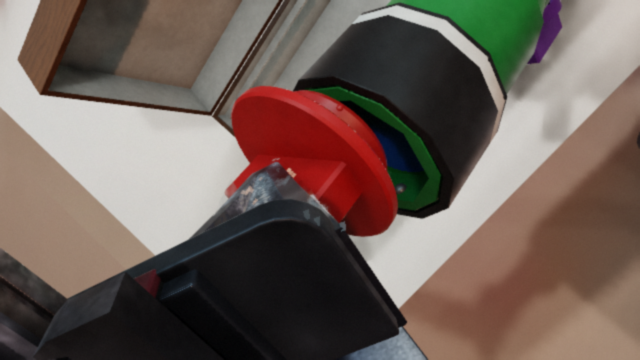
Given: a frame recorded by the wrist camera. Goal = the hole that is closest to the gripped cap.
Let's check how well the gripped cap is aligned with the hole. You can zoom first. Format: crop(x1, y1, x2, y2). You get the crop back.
crop(140, 0, 460, 320)
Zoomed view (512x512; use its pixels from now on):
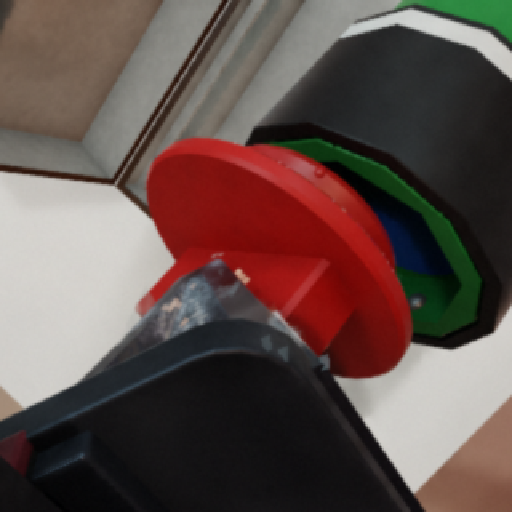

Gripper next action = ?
Tilt the gripped cap's back end 2 degrees away from the camera, pivoting on its leading end. Move the gripped cap 10 mm right and 2 mm away from the camera. Then slide it straight in.
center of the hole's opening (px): (357, 246)
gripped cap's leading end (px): (307, 226)
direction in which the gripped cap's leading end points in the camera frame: [0.57, -0.70, 0.44]
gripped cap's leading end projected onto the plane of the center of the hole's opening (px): (322, 209)
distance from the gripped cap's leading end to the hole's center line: 10 mm
